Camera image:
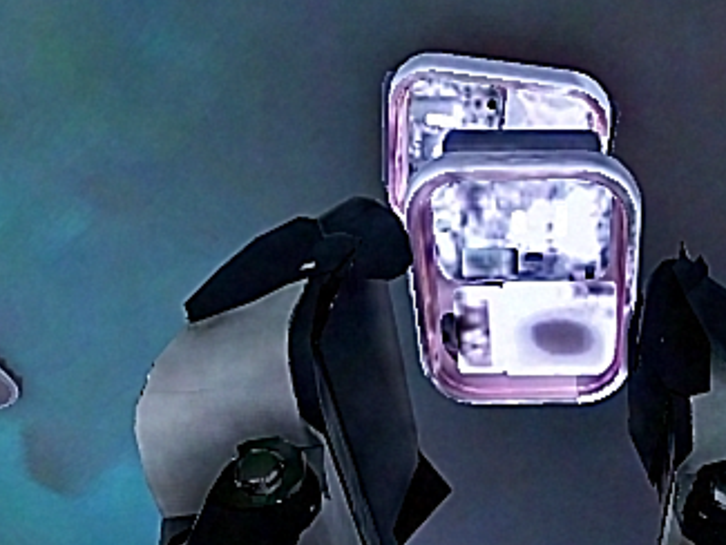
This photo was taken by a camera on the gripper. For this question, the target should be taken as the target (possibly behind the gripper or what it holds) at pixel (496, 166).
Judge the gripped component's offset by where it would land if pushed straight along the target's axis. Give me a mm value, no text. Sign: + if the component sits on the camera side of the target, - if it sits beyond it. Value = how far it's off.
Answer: -3.8
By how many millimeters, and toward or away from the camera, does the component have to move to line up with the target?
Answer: 3.8 mm toward the camera.
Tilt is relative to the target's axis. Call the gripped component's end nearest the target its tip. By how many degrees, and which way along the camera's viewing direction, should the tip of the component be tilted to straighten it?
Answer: 4.7° toward the camera
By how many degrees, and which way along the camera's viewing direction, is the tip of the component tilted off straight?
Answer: 4.7° away from the camera
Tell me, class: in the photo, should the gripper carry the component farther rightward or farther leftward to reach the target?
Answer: It should carry it farther leftward.
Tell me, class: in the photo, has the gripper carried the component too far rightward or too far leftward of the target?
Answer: It has carried it too far rightward.
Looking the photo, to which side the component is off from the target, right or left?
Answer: Right
